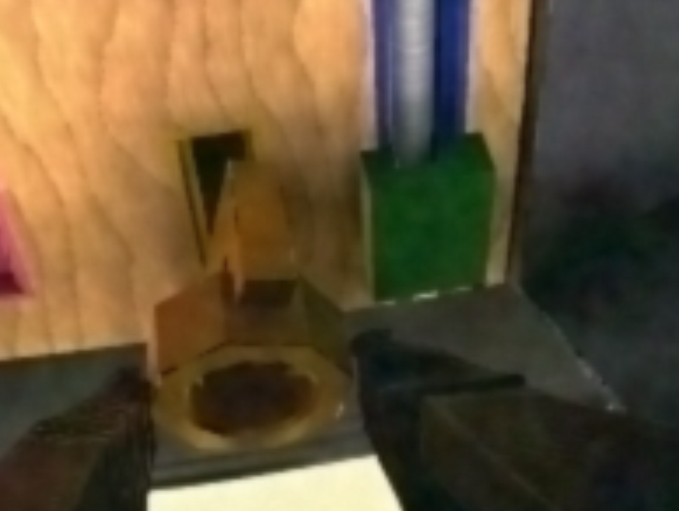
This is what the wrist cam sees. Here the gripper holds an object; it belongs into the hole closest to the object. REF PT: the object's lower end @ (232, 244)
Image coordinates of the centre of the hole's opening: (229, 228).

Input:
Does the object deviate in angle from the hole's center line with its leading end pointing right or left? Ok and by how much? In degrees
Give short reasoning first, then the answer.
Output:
Leading end at (232, 244)
20 mm back along its center line: (245, 352)
If it were straight, that would be at (247, 353)
The difference has a component of 2.0 px left
At about 7.27 px/mm, that's 2.0 / 7.27 = 0.3 mm
Its tail end leans asin(0.3 / 20) = 1° that way, so its leading end points right
So: Right, 1 degree
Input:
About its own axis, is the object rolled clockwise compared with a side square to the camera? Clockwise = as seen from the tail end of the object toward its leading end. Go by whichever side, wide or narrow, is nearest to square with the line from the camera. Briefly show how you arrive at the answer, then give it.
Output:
Across its leading end, its midline runs from (209, 243) to (255, 245)
Square to the camera, that would run from (209, 247) to (255, 241)
So it's rolled about 13° clockwise
So: Yes
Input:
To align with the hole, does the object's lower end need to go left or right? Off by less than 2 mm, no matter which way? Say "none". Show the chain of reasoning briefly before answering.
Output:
Leading end at (232, 244), hole at (229, 228)
Gap along the axis ≈ 1.0 mm
Pushed straight in, it lands at (231, 239)
Its miss has a component of 1.0 px right
Scale that way ≈ 6.7 px/mm
Offset = 1.0 / 6.7 = 0.1 mm
So: none
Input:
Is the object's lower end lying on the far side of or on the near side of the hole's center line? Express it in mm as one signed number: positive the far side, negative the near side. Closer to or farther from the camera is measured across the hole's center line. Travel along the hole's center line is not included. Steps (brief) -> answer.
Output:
Leading end at (232, 244), hole at (229, 228)
Gap along the axis ≈ 1.0 mm
Pushed straight in, it lands at (231, 239)
Its miss has a component of 11.6 px to the far side
Scale that way ≈ 4.32 px/mm
Offset = 11.6 / 4.32 = 2.7 mm
So: 2.7
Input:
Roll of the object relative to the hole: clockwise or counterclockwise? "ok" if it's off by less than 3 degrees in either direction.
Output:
Clockwise
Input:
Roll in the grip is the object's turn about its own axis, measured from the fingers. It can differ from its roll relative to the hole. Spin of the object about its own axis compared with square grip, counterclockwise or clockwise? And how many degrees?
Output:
Clockwise, 12 degrees
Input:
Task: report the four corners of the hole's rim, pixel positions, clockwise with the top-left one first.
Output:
(178, 142), (248, 131), (271, 300), (213, 309)
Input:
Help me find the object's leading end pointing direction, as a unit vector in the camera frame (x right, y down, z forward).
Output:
[-0.08, -0.63, 0.78]
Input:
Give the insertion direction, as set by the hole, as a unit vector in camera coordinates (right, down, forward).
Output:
[-0.09, -0.64, 0.76]
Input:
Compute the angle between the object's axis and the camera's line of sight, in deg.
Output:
49 degrees
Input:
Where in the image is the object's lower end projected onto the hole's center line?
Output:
(230, 233)
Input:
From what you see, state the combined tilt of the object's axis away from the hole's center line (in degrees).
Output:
1 degree
